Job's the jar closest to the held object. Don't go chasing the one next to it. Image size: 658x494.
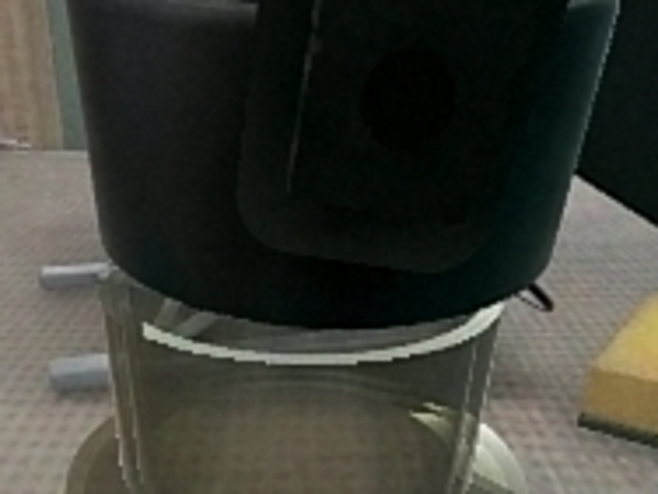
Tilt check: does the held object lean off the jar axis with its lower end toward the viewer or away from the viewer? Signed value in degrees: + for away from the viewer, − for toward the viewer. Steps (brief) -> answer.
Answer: If it were straight, the held object would be seen about 76° from end-on
It's seen about 68° from end-on
Its upper end leans 76 - 68 = 8° toward the viewer, so its lower end points away from the viewer
Answer: 8
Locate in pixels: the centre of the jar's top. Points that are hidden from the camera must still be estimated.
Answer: x=300, y=282
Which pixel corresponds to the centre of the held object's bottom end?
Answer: x=324, y=220
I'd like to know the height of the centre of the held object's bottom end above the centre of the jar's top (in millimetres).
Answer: 8.3
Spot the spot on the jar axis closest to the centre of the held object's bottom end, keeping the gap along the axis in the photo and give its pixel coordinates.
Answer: x=302, y=222
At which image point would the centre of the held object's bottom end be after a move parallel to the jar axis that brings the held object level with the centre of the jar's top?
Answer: x=322, y=280
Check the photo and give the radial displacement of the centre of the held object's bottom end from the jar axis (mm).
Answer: 3.2
